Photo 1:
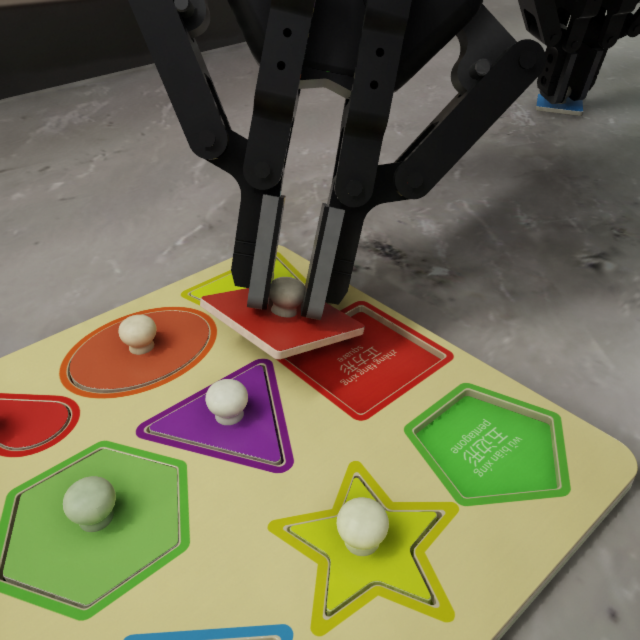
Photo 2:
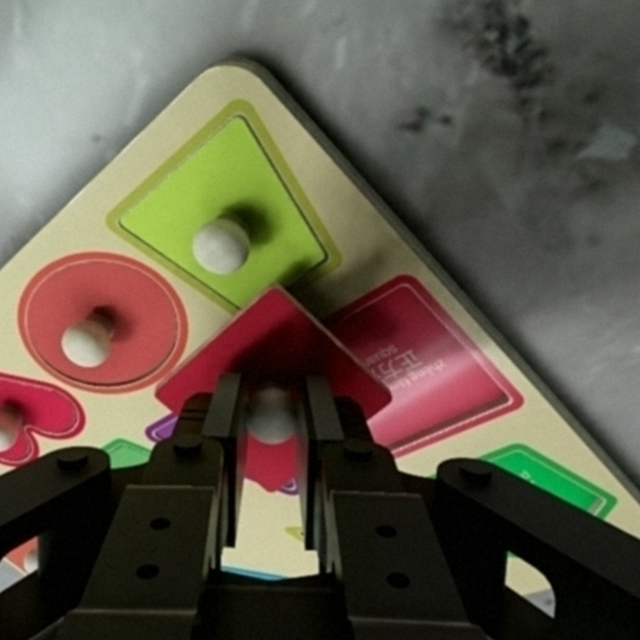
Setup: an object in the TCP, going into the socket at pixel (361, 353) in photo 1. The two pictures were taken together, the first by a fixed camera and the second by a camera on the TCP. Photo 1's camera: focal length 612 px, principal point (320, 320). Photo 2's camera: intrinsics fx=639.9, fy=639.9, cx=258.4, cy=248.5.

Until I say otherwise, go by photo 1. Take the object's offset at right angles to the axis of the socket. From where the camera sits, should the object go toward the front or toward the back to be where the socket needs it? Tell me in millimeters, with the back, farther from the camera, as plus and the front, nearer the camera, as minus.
-3.9 mm

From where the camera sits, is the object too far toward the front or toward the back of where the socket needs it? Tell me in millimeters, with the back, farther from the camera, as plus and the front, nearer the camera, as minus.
+3.9 mm

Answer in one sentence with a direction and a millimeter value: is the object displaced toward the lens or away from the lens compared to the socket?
It is displaced 3.9 mm away from the lens.

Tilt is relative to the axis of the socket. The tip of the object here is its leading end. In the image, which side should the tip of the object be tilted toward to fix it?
Right

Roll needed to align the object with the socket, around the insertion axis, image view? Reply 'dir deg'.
cw 2

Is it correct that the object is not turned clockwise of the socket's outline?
Yes

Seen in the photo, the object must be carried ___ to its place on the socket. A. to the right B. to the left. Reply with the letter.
A

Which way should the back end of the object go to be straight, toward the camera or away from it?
Toward the camera, by 12°.

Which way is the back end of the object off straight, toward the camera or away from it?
Away from the camera, by 12°.
